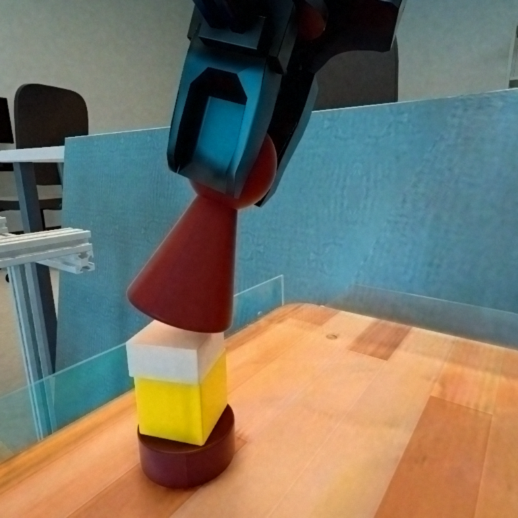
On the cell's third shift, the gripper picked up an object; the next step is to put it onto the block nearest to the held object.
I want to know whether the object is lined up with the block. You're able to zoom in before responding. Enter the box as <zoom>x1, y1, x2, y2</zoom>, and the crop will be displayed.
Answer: <zoom>0, 100, 310, 410</zoom>
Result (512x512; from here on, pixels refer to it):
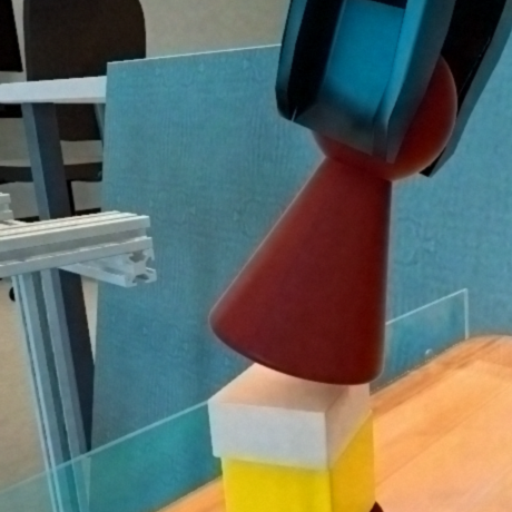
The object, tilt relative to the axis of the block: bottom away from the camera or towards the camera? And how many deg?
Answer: Towards, 1.0°
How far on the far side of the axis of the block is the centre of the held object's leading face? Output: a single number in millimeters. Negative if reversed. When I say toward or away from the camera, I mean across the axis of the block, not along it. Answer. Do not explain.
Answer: -8.8
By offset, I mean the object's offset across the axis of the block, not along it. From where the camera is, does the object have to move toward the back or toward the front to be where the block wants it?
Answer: back
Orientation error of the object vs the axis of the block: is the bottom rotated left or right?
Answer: Left
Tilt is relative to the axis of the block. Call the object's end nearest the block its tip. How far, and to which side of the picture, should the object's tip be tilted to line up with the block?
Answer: 22.2° to the right
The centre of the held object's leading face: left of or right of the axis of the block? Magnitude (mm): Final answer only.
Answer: Right, 1.4 mm
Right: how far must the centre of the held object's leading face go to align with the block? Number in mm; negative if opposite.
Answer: -1.4
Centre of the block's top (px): [293, 379]
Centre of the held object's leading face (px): [297, 345]
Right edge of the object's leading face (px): [380, 368]
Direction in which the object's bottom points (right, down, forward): [-0.35, 0.93, 0.13]
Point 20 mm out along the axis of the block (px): [287, 298]
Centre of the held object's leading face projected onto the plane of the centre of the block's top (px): [300, 394]
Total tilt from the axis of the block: 22.2°
